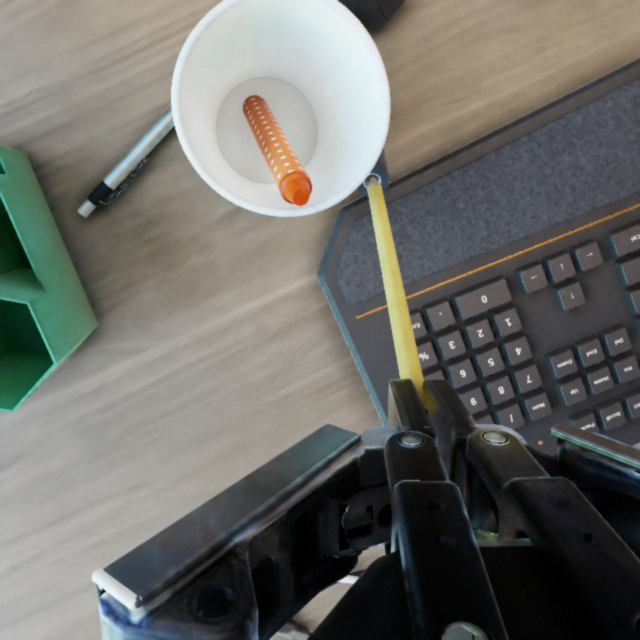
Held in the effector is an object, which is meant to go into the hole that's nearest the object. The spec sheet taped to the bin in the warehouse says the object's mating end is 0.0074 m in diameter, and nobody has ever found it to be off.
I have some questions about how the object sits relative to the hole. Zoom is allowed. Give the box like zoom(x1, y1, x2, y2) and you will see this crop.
zoom(320, 120, 420, 220)
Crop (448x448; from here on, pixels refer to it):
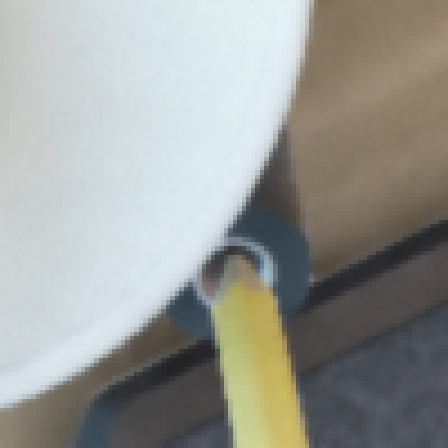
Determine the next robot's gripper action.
Swing the object's tail end 4° away from the viewer, pivoting on its leading end. Move the object 7.5 mm away from the viewer. Then guide it straight in.
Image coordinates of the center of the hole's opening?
(233, 275)
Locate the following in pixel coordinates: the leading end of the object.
(232, 245)
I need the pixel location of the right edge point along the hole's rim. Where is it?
(268, 270)
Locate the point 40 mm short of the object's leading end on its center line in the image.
(267, 422)
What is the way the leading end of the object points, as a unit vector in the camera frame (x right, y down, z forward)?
[-0.02, -0.65, 0.76]
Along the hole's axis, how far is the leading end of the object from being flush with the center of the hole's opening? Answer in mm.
5.8 mm
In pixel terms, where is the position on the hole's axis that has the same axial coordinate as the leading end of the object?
(237, 302)
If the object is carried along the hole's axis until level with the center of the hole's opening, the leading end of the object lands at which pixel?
(228, 219)
